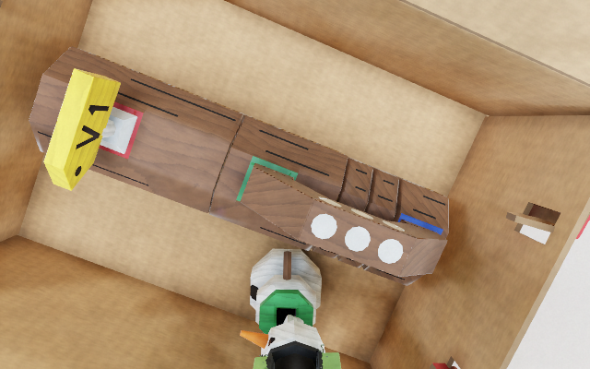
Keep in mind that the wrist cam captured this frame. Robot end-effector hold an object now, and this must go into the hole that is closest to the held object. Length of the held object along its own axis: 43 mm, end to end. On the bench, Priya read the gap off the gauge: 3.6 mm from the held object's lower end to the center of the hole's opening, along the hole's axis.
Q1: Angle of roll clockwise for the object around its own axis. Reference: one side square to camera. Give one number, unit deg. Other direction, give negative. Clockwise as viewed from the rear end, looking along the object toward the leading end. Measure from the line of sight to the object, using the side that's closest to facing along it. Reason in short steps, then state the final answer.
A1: Across its leading end, its midline runs from (285, 318) to (298, 323)
Square to the camera, that would run from (284, 321) to (299, 320)
So it's rolled about 26° clockwise
Answer: +26

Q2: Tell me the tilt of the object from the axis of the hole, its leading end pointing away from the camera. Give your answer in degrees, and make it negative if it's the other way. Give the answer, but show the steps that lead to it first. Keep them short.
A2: If it were straight, the object would be seen about 28° from end-on
It's seen about 37° from end-on
Its rear end leans 37 - 28 = 9° further from the camera, so its leading end points nearer to the camera
Answer: -9

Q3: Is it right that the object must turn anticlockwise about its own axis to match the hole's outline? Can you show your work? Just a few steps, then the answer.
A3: Across its leading end, its midline runs from (285, 318) to (298, 323)
Matched to the hole, that would run from (284, 320) to (299, 320)
So it's rolled about 22° clockwise
Answer: yes
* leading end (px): (291, 320)
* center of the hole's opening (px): (286, 318)
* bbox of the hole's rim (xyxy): [274, 308, 297, 329]
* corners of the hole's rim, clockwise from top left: (275, 308), (297, 308), (296, 329), (274, 328)
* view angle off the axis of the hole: 28°
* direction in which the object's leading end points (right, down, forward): [-0.04, -0.31, 0.95]
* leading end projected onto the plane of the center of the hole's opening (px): (291, 316)
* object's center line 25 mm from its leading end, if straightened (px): (293, 352)
